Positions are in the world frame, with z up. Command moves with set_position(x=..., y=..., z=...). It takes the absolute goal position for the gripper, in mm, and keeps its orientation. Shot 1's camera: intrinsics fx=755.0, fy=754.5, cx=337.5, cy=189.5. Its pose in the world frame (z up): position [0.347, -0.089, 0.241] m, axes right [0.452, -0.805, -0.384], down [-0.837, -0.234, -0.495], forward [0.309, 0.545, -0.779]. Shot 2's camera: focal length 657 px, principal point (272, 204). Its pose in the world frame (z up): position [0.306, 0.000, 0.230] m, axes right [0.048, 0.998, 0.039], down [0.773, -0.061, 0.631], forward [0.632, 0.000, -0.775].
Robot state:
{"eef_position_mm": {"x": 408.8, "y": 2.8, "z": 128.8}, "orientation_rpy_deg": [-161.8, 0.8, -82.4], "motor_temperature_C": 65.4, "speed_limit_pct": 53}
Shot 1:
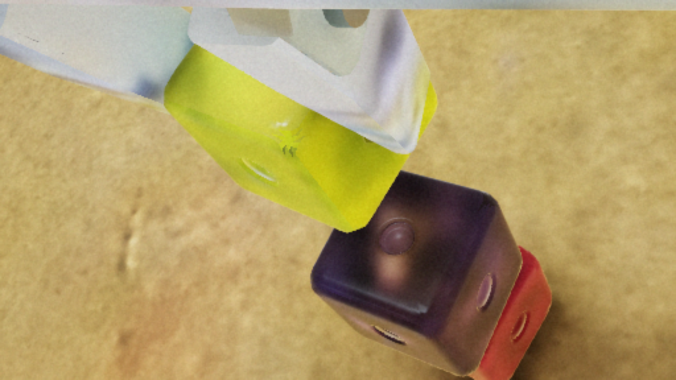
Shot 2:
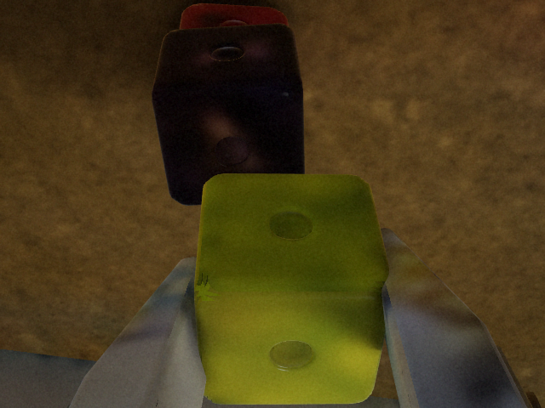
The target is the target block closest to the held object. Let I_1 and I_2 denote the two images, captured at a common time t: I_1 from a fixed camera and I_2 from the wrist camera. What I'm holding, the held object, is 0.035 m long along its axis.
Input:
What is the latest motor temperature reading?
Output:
65.4 C
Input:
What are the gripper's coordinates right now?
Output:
{"x": 408.8, "y": 2.8, "z": 128.8}
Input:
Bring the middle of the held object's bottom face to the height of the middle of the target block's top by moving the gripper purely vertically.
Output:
set_position(x=408.8, y=2.8, z=108.5)
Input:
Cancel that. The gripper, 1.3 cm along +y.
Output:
set_position(x=408.8, y=15.8, z=128.8)
